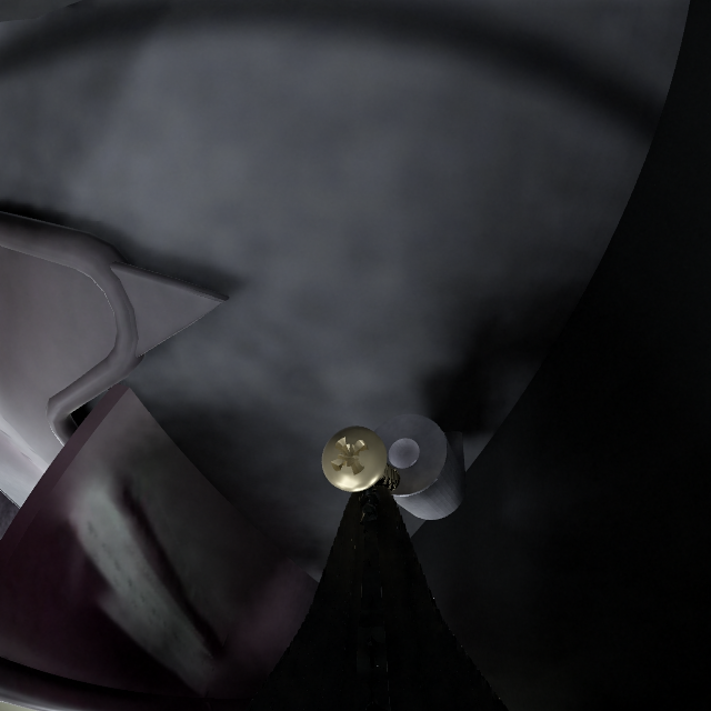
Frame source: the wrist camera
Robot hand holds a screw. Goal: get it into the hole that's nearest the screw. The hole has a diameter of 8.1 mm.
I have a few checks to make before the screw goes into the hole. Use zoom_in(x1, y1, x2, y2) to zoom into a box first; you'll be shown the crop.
zoom_in(310, 390, 470, 550)
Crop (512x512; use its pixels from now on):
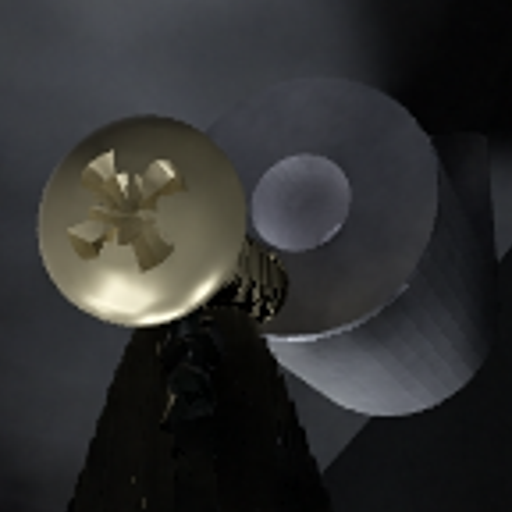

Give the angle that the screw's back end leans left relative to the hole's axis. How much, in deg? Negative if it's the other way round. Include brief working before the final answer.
Leading end at (250,286)
20 mm back along its center line: (167,237)
If it were straight, that would be at (146,195)
The difference has a component of 20.3 px right
At about 15.55 px/mm, that's 20.3 / 15.55 = 1.3 mm
Its back end leans asin(1.3 / 20) = 4° that way, so its leading end points left
=> -4

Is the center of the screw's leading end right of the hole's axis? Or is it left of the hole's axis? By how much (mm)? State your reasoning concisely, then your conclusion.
Leading end at (250,286), hole at (300,202)
Gap along the axis ≈ 2.2 mm
Pushed straight in, it lands at (259,293)
Its miss has a component of 45.8 px left
Scale that way ≈ 12.47 px/mm
Offset = 45.8 / 12.47 = 3.7 mm
=> left, 3.7 mm

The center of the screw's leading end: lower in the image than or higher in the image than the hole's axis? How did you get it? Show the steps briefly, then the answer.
Leading end at (250,286), hole at (300,202)
Gap along the axis ≈ 2.2 mm
Pushed straight in, it lands at (259,293)
Its miss has a component of 84.6 px down in the image
Scale that way ≈ 11.98 px/mm
Offset = 84.6 / 11.98 = 7.1 mm
=> lower

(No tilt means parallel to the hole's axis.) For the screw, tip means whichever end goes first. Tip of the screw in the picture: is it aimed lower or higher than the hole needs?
higher

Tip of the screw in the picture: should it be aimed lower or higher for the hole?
lower
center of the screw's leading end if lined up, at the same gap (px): (292,192)
